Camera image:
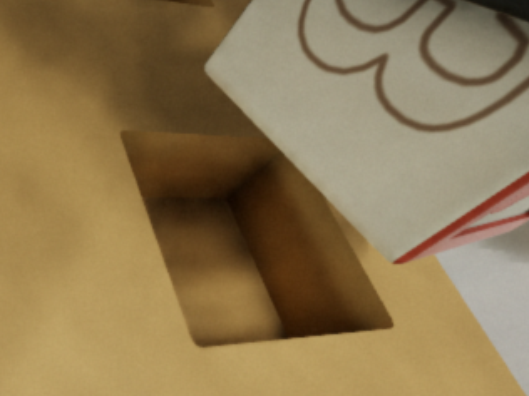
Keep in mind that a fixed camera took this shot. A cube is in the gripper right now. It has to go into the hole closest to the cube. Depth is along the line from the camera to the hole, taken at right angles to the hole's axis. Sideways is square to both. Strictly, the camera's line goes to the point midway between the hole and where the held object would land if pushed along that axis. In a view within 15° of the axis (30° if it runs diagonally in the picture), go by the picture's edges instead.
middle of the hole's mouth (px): [251, 224]
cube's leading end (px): [350, 151]
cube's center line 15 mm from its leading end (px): [471, 43]
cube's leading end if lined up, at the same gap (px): [337, 158]
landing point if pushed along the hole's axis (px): [264, 217]
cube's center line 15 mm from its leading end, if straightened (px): [476, 55]
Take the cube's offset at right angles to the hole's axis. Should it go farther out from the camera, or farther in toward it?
Farther in toward the camera, 3 mm.
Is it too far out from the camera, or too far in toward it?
Too far out from the camera, 3 mm.
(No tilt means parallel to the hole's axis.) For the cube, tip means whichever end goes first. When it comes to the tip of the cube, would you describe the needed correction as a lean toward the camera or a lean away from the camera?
Away
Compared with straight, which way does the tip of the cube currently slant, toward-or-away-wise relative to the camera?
Toward the camera
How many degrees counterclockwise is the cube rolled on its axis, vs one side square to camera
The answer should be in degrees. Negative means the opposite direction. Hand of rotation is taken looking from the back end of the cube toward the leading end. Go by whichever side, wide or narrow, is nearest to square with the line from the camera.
-17.4
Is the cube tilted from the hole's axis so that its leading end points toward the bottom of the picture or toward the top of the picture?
down
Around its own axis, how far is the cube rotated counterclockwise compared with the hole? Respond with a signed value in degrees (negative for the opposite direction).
11.6
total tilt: 11.3°
